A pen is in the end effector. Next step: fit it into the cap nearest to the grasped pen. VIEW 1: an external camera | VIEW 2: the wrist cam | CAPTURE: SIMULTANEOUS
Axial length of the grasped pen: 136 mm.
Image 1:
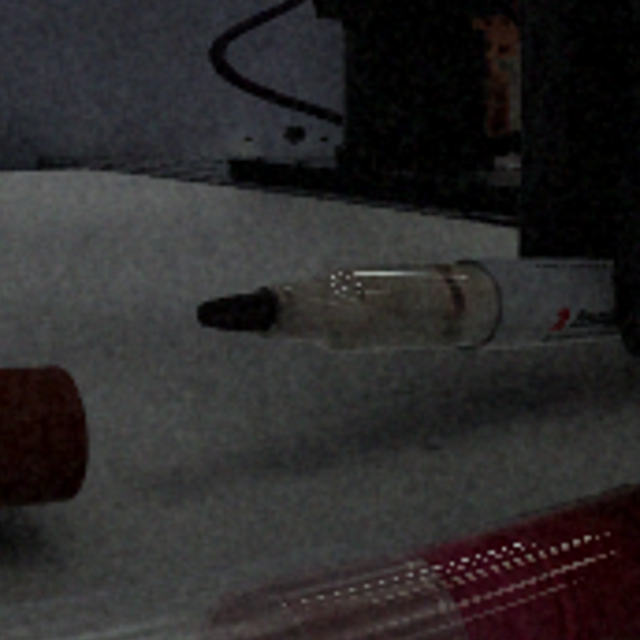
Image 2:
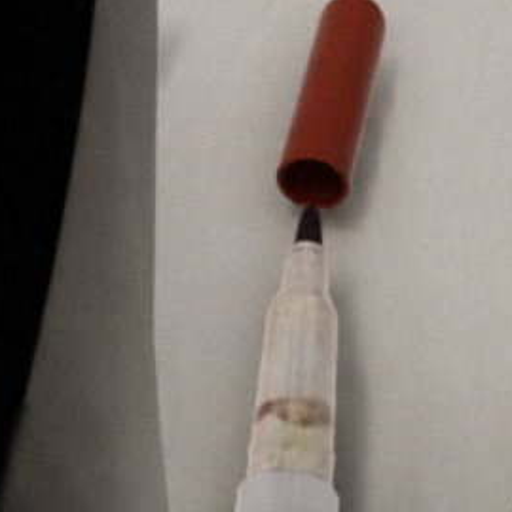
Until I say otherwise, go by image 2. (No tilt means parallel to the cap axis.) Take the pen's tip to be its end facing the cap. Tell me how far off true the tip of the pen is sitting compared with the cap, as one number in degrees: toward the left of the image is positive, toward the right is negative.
7°
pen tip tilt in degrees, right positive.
-7
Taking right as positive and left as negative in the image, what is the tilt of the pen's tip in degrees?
-7°
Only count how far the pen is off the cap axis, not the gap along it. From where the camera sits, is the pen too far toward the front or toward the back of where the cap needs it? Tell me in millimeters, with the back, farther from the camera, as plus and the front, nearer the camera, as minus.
-9 mm
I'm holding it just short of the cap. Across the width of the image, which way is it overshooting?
To the right.
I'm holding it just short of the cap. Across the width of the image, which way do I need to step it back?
To the left.
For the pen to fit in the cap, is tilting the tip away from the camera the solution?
Yes
